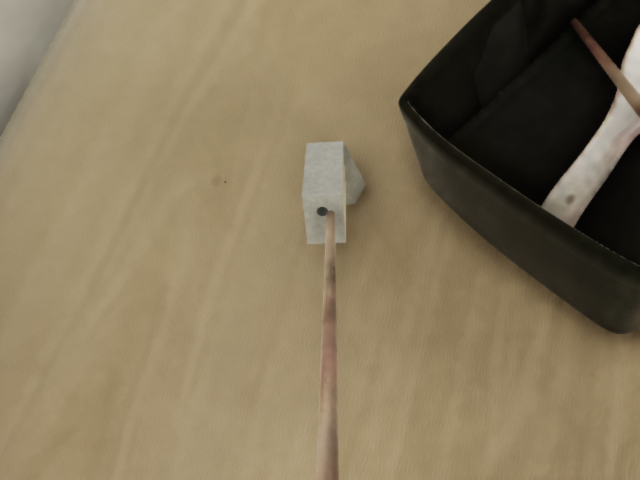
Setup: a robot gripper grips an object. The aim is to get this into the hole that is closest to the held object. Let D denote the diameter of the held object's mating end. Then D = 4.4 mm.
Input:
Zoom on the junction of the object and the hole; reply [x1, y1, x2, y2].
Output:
[280, 150, 380, 250]
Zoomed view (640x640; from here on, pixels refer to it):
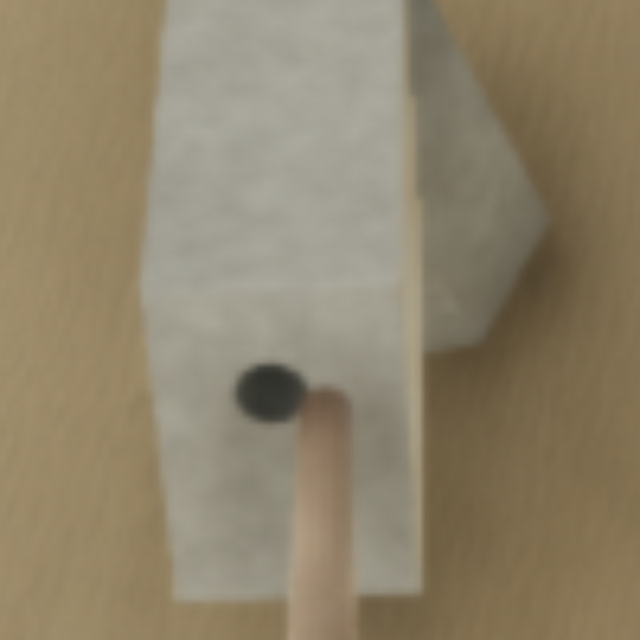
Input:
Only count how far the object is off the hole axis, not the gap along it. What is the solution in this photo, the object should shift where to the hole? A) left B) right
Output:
A
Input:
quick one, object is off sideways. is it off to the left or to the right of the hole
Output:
to the right
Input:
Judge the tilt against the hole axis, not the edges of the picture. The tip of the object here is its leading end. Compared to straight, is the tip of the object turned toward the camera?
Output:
No
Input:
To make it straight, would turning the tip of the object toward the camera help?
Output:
Yes
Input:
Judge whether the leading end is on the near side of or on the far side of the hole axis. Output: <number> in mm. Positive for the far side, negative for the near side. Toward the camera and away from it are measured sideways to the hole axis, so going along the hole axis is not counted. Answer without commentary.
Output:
0.4
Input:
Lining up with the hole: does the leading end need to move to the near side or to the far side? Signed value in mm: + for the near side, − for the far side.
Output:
0.4
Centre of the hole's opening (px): (271, 393)
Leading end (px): (325, 405)
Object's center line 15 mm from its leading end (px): (324, 515)
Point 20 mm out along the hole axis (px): (263, 573)
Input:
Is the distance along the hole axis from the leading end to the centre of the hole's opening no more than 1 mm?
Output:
Yes
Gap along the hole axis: 0.5 mm
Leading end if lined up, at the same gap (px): (271, 398)
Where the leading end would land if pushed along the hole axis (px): (325, 400)
